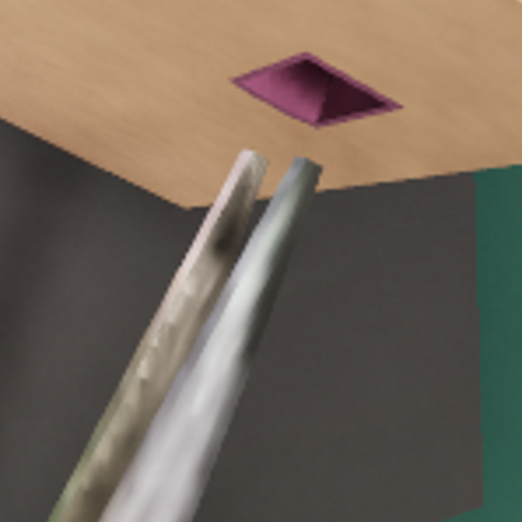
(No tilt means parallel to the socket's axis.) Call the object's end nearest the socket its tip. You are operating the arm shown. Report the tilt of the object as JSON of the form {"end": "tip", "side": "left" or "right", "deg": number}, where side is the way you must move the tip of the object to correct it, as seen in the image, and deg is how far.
{"end": "tip", "side": "left", "deg": 3}
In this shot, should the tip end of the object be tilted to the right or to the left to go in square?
It should be tilted to the left.
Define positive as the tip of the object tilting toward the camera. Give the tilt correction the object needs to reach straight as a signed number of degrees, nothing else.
-6
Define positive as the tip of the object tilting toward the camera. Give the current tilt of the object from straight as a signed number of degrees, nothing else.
6
